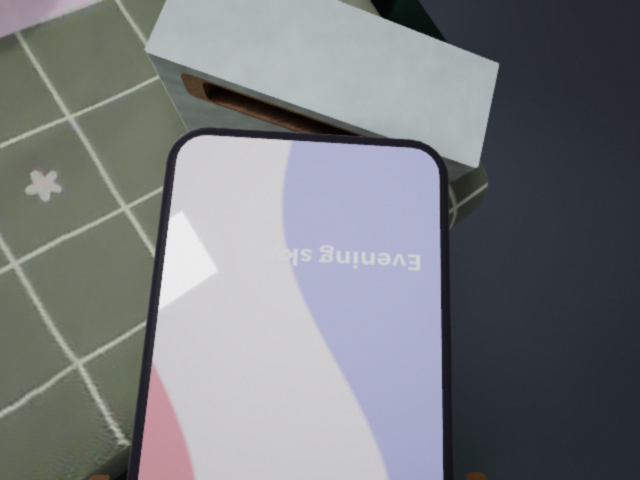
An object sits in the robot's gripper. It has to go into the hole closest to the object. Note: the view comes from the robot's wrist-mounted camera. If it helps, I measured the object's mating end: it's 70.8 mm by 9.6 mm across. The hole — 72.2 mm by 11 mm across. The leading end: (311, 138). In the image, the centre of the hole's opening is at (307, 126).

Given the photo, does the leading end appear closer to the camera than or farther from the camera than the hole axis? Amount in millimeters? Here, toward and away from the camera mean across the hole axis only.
24.4 mm closer
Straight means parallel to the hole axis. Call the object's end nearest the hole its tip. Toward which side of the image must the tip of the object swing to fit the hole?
Right
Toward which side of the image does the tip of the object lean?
Left
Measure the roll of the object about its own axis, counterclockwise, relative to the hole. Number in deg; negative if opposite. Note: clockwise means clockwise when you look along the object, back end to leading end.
6
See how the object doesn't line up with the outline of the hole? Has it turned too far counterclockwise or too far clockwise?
counterclockwise
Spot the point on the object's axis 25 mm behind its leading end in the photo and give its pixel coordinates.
(306, 231)
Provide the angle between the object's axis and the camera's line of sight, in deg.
64
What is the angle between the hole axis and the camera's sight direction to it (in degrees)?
62
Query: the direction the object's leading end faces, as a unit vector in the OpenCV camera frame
[0.04, -0.99, 0.15]
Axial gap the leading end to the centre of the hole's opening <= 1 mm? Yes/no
No
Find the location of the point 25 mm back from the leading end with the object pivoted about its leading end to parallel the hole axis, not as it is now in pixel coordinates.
(283, 227)
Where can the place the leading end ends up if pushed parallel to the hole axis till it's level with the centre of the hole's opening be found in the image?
(327, 86)
